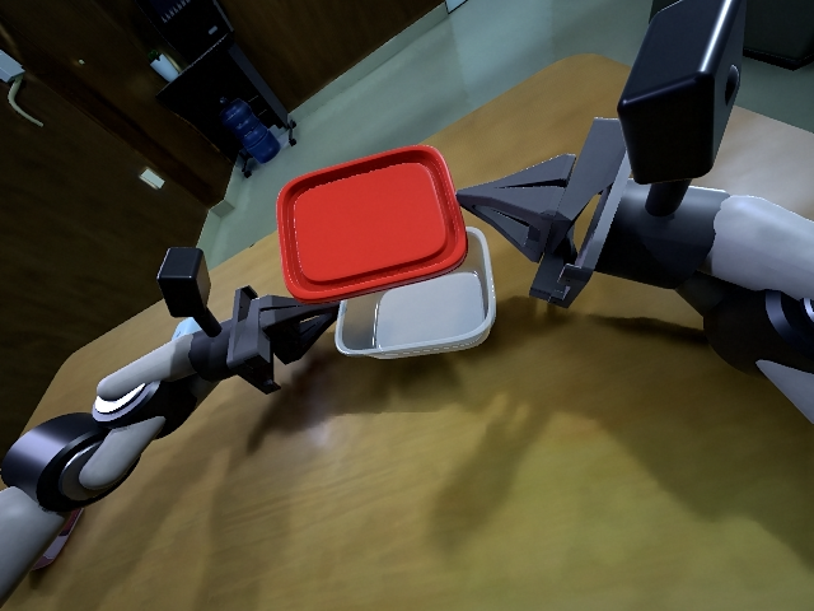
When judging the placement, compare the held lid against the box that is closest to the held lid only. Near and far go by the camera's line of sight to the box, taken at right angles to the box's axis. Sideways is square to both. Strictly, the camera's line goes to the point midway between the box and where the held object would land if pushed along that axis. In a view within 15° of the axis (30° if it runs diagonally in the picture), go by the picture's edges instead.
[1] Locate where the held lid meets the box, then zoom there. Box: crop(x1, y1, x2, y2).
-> crop(270, 40, 620, 390)
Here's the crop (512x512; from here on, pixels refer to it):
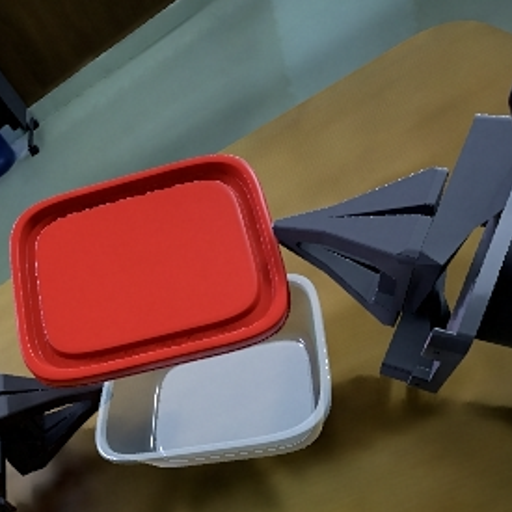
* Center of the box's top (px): (200, 364)
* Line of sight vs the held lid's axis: 33°
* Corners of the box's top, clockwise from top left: (115, 320), (314, 261), (338, 435), (86, 467)
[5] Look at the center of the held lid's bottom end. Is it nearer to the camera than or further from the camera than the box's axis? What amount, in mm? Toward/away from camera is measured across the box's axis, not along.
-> 36 mm further
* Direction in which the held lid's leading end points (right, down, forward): [0.13, 0.22, 0.97]
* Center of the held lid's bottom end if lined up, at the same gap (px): (157, 310)
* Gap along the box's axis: 53 mm
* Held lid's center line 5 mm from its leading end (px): (140, 266)
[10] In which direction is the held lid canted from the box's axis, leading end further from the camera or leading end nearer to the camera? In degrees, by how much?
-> 25° further
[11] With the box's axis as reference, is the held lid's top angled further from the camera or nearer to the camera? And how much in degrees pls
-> 25° nearer
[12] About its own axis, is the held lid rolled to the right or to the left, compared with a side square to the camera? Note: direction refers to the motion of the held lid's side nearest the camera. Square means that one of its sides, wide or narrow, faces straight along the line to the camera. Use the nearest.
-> Left
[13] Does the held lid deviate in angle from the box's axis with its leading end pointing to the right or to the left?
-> Left
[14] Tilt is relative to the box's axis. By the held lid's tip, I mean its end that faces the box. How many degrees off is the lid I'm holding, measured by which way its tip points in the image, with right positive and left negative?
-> -5°
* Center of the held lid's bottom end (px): (142, 271)
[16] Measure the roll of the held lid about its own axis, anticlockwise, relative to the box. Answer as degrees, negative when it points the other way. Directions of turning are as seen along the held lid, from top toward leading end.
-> 9
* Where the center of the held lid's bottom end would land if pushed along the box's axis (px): (184, 326)
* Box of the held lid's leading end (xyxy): [7, 150, 304, 401]
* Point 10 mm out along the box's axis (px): (193, 355)
